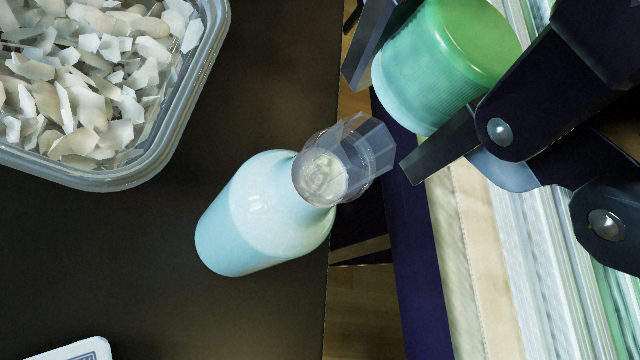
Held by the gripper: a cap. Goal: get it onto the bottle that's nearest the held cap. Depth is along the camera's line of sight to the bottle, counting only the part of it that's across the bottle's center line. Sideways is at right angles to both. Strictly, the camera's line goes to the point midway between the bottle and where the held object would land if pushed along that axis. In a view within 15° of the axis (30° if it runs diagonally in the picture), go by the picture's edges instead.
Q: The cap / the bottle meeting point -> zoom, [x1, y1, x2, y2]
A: [280, 0, 530, 250]
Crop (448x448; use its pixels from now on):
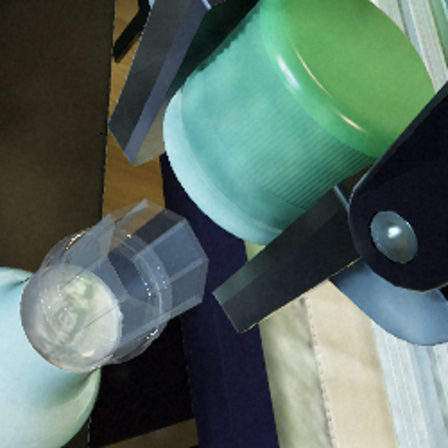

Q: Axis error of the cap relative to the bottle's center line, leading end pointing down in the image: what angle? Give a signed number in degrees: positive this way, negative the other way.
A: 5

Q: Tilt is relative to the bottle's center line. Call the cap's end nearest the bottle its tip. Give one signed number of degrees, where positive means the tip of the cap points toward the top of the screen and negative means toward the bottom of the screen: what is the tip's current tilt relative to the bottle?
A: -5

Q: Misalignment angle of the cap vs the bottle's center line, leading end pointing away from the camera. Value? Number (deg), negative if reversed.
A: -5

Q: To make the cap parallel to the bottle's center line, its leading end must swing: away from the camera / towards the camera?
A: Away
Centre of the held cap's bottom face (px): (245, 163)
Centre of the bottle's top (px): (156, 258)
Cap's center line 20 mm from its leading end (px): (358, 58)
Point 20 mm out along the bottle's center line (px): (232, 204)
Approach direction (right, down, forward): [-0.43, 0.29, 0.86]
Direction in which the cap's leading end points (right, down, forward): [-0.43, 0.40, 0.81]
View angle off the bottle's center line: 39 degrees
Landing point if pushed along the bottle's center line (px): (147, 237)
